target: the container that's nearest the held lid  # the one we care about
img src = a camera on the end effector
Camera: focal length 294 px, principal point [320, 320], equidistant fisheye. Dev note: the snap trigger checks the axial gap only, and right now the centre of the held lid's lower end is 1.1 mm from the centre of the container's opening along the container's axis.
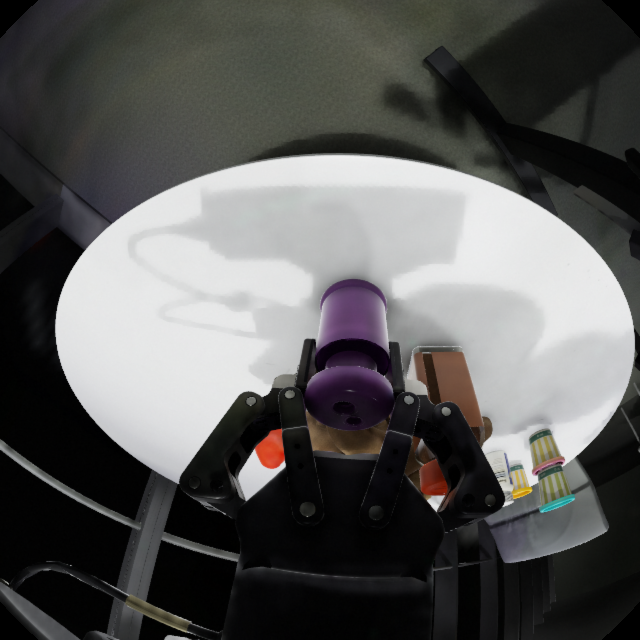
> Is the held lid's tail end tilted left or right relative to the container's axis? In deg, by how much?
1° left
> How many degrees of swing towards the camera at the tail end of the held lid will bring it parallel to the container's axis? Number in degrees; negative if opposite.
-2
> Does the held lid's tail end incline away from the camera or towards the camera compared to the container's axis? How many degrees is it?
2° towards
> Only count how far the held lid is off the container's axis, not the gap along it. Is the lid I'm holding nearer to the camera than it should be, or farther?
It's farther than it should be.
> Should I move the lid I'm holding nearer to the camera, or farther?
I should move it nearer.
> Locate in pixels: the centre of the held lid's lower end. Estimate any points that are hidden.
[351, 368]
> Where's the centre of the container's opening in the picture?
[352, 365]
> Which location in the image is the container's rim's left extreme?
[317, 364]
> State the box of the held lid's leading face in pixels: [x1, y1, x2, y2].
[325, 350, 376, 384]
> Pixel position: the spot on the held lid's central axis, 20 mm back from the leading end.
[349, 397]
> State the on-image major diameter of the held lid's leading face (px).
51
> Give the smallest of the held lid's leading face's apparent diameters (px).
34
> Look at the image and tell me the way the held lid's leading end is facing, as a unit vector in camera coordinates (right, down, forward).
[0.12, -0.63, 0.77]
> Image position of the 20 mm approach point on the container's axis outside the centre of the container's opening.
[351, 394]
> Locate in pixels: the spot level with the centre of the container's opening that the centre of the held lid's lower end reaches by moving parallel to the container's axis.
[351, 367]
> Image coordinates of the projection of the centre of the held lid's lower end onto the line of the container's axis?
[352, 366]
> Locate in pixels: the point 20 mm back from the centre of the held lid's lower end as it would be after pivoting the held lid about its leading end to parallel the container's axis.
[350, 398]
